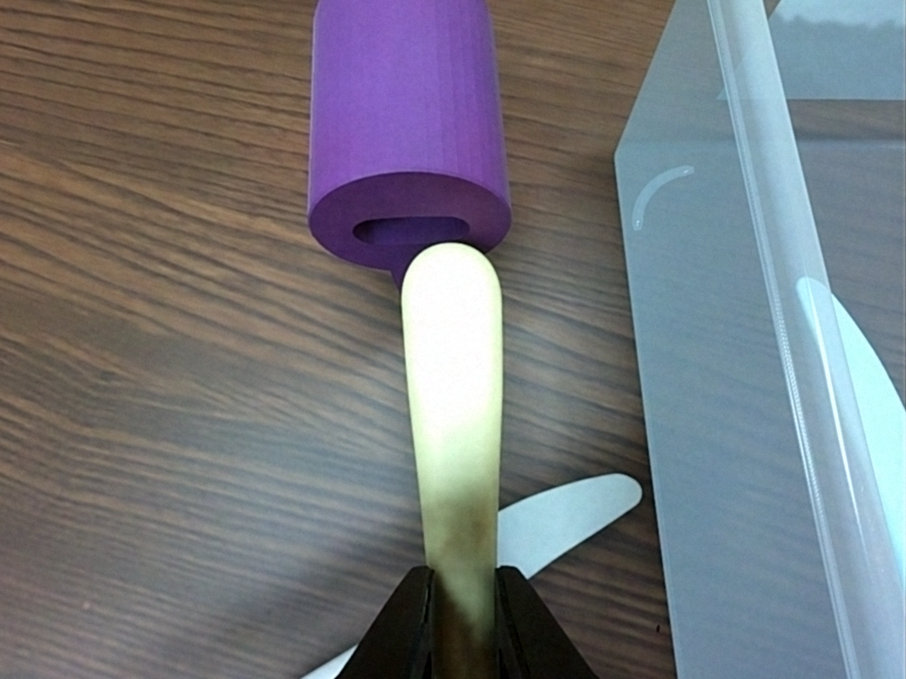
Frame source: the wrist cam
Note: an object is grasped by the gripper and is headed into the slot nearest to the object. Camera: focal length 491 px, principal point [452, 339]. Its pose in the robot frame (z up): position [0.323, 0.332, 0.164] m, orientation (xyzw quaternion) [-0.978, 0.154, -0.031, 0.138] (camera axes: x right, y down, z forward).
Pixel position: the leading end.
[449, 245]
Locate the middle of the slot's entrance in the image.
[411, 231]
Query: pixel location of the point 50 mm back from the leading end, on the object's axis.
[459, 465]
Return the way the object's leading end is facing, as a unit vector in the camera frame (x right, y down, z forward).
[-0.05, -0.96, 0.29]
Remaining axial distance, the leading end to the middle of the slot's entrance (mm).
2.5 mm
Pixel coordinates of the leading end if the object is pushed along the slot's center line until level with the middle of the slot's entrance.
[448, 235]
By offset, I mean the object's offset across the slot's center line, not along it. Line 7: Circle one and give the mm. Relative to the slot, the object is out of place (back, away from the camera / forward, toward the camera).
Back, away from the camera, 2.9 mm
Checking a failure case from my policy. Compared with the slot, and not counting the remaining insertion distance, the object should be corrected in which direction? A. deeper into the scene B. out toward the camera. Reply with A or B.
B
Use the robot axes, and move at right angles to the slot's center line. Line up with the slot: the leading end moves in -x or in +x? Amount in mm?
-x, 8.2 mm
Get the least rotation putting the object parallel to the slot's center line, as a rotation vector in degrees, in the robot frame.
[1, 0, 1]
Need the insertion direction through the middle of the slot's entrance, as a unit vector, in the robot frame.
[0.26, 0.97, 0.00]
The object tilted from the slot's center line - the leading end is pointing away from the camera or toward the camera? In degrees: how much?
Away, 1 degree
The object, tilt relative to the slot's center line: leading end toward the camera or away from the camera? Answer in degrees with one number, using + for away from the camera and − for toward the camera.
1
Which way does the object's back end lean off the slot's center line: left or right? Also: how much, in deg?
Left, 1 degree
